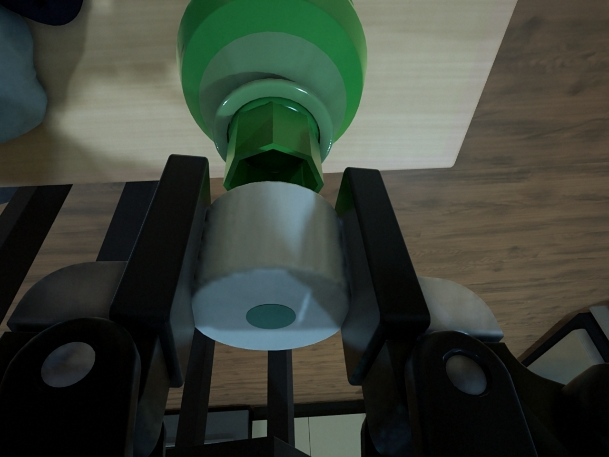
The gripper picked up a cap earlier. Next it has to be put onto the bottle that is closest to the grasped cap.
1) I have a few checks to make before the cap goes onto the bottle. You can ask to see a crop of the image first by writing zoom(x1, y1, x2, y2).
zoom(120, 80, 410, 370)
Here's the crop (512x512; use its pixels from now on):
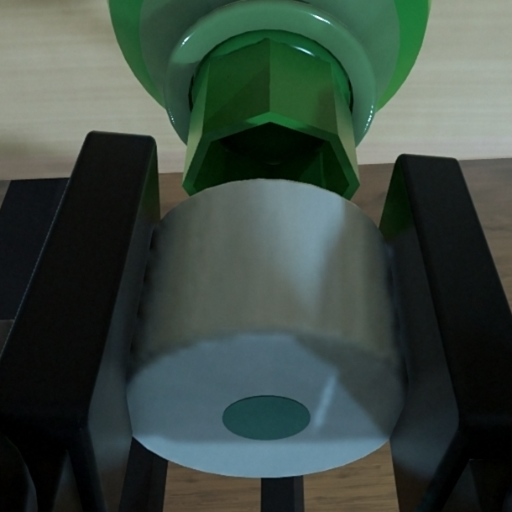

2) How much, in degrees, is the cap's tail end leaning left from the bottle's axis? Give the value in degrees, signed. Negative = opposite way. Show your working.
Leading end at (269, 268)
20 mm back along its center line: (266, 413)
If it were straight, that would be at (268, 416)
The difference has a component of 2.0 px left
At about 9.71 px/mm, that's 2.0 / 9.71 = 0.2 mm
Its tail end leans asin(0.2 / 20) = 1° that way, so its leading end points right
Final answer: 1

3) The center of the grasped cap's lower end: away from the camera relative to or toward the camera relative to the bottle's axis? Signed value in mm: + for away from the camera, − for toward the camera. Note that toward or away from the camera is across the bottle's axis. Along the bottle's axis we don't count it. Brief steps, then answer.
Leading end at (269, 268), bottle at (271, 185)
Gap along the axis ≈ 15.2 mm
Pushed straight on, it lands at (269, 185)
Its miss has a component of 0.4 px toward the camera
Scale that way ≈ 5.32 px/mm
Offset = 0.4 / 5.32 = 0.1 mm
Final answer: -0.1

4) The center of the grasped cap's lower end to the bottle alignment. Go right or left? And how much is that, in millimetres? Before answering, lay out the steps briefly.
Leading end at (269, 268), bottle at (271, 185)
Gap along the axis ≈ 15.2 mm
Pushed straight on, it lands at (269, 185)
Its miss has a component of 2.5 px left
Scale that way ≈ 7.2 px/mm
Offset = 2.5 / 7.2 = 0.3 mm
Final answer: right, 0.3 mm

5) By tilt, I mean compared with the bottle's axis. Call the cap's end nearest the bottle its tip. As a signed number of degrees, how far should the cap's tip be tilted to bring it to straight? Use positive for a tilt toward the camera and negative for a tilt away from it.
+2°

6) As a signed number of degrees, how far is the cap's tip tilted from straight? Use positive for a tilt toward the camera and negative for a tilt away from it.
-2°
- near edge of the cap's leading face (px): (269, 174)
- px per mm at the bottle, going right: 7.2
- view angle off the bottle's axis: 43°
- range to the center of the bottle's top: 9.0 cm
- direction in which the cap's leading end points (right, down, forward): [-0.05, -0.74, 0.67]
